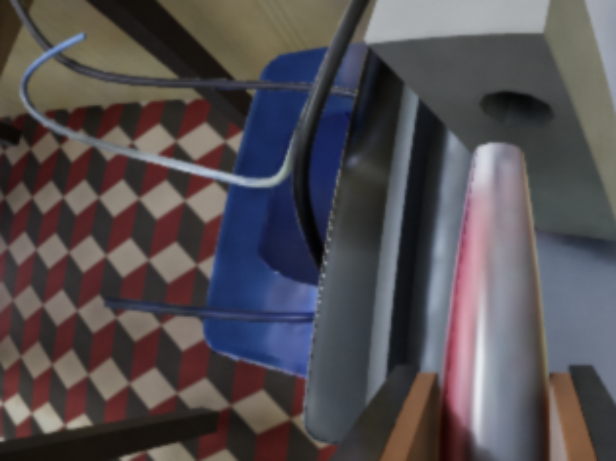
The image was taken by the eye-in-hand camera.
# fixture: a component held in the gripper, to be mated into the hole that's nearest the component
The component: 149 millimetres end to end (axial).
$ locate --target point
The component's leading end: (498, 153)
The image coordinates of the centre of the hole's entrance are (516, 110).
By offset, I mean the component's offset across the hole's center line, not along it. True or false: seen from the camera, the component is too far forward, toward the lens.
False
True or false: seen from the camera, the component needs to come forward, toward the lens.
True
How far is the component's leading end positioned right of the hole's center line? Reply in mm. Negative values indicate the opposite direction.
-1.5
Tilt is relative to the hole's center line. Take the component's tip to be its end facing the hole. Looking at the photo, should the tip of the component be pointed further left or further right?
It should be pointed further right.
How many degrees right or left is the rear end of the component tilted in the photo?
9.4° right.
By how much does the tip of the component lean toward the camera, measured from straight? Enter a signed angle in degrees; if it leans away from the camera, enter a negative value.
-3.2°
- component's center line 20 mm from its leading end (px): (496, 274)
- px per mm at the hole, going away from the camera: 2.7
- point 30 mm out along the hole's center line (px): (481, 292)
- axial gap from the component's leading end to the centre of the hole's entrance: 6.9 mm
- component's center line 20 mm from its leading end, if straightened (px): (474, 273)
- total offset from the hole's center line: 3.2 mm
